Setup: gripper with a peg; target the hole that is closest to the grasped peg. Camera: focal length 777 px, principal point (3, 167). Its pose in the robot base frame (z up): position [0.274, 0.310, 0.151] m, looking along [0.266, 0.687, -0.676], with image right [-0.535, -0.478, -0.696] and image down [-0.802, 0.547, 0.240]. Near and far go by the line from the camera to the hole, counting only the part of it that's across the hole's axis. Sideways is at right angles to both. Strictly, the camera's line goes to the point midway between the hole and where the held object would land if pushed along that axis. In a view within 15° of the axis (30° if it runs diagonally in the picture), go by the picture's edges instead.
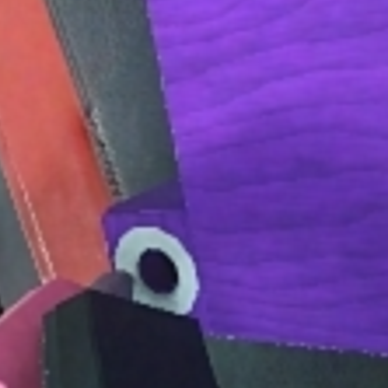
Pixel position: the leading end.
(125, 279)
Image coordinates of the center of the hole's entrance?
(154, 273)
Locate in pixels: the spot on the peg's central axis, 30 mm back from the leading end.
(46, 355)
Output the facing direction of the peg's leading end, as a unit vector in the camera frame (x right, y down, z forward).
[0.56, -0.32, 0.76]
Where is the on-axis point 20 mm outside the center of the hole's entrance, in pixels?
(91, 310)
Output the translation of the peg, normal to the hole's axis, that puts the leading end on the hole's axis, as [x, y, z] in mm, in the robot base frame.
[-2.2, -4.0, 0.0]
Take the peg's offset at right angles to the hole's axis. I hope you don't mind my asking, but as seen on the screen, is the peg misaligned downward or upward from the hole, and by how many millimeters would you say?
Upward, 2 mm
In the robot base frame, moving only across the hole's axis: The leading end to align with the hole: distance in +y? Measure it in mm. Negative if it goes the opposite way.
-4
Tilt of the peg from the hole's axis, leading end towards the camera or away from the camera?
Away
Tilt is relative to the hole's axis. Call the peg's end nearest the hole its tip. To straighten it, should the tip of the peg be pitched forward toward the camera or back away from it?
The tip should be pitched forward toward the camera.
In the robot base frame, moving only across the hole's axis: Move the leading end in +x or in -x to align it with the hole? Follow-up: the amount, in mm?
-x, 2 mm
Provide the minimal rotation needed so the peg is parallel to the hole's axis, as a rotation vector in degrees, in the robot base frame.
[-5, 9, 0]
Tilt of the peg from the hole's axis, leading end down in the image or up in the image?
Up
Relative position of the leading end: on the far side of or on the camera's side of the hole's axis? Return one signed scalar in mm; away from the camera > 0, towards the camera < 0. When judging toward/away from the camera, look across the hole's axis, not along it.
4
